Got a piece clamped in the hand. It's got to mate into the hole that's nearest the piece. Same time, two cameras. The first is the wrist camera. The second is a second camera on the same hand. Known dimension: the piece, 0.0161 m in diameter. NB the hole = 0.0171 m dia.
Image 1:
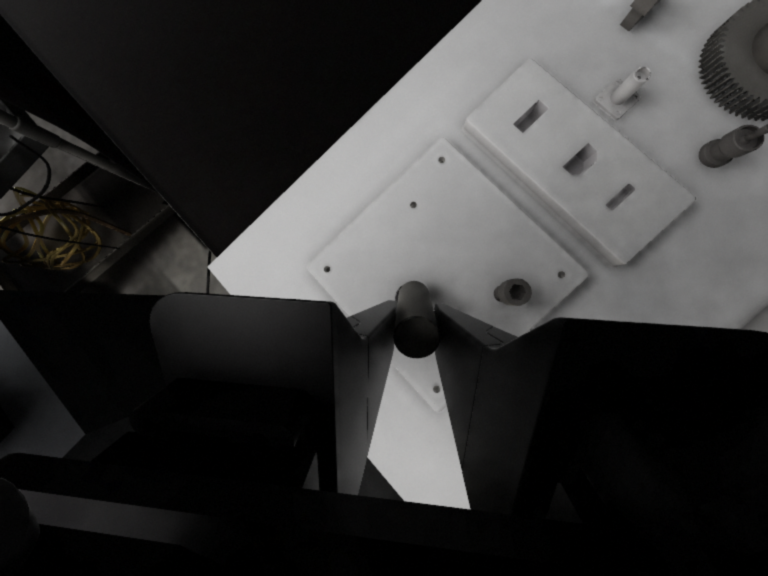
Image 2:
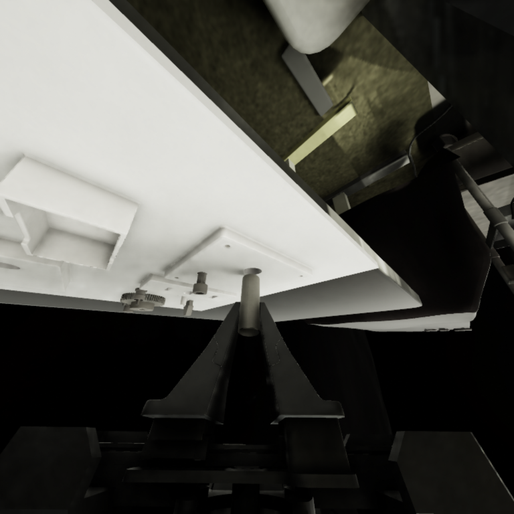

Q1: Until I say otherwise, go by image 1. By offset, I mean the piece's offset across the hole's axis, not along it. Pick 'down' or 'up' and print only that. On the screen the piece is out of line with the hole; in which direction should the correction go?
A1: down
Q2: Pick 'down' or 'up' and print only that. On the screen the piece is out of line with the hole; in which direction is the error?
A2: up
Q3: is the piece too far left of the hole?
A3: no
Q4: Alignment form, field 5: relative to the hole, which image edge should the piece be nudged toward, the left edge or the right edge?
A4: Left edge
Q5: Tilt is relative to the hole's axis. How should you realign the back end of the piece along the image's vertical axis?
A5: Tilt it up
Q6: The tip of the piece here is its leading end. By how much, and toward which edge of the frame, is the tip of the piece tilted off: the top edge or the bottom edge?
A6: 19° toward the top edge
